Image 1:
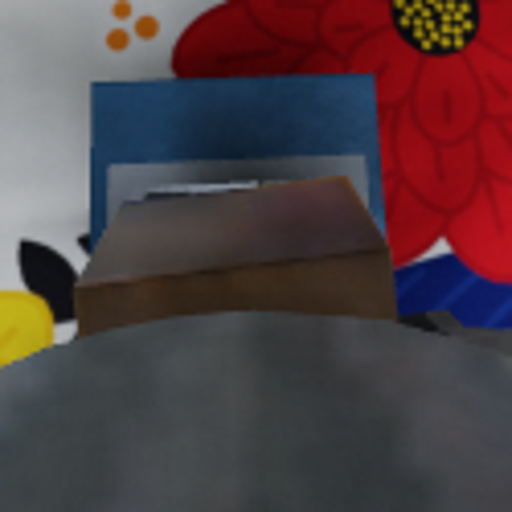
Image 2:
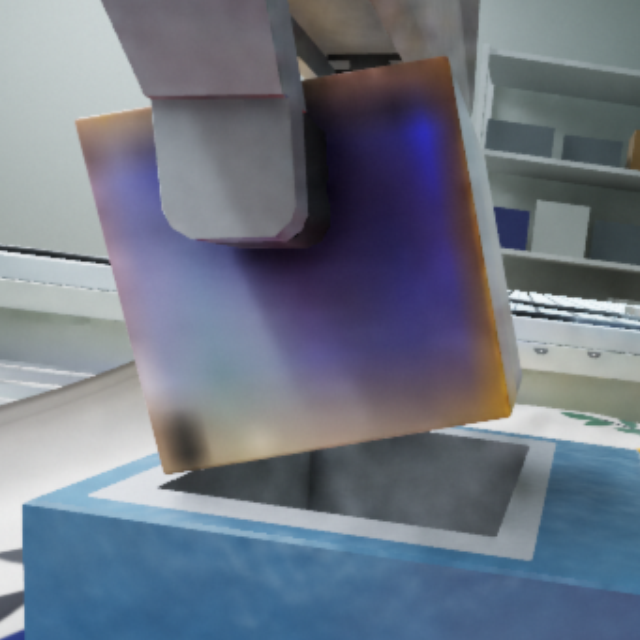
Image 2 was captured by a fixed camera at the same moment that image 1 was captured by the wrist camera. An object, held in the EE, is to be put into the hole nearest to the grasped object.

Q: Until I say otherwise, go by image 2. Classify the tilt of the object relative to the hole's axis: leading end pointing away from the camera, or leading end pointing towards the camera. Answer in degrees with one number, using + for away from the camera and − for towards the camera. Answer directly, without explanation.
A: -7
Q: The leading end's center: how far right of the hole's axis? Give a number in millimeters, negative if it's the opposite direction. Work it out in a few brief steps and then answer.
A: Leading end at (383, 416), hole at (383, 462)
Gap along the axis ≈ 10.6 mm
Pushed straight in, it lands at (380, 463)
Its miss has a component of 2.9 px left
Scale that way ≈ 4.73 px/mm
Offset = 2.9 / 4.73 = 0.6 mm
Final answer: -0.6
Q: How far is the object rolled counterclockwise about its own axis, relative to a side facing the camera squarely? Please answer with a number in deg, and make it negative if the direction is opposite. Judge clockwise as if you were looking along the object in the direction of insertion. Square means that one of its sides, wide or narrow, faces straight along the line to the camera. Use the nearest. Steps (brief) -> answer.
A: Across its leading end, its midline runs from (249, 438) to (518, 393)
Square to the camera, that would run from (234, 446) to (514, 389)
So it's rolled about 16° clockwise
Final answer: -16
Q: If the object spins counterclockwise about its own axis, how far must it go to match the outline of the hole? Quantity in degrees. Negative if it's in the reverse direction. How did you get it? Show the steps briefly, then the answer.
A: Across its leading end, its midline runs from (249, 438) to (518, 393)
Matched to the hole, that would run from (254, 436) to (517, 395)
So it's rolled about 4° counterclockwise
Final answer: -4
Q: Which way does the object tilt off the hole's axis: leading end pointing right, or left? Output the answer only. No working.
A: Right
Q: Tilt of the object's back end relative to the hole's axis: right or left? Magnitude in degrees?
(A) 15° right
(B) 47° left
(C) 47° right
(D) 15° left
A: D
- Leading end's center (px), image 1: (247, 300)
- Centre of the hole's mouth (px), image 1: (242, 295)
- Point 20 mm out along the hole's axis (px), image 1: (244, 302)
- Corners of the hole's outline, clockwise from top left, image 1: (132, 188), (343, 178), (359, 408), (131, 423)
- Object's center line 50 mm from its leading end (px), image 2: (335, 178)
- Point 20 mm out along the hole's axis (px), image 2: (390, 372)
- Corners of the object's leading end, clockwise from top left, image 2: (162, 476), (303, 415), (523, 378), (511, 417)
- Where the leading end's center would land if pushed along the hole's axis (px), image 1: (246, 296)
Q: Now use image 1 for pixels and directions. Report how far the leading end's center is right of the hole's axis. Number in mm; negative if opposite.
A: 1.1
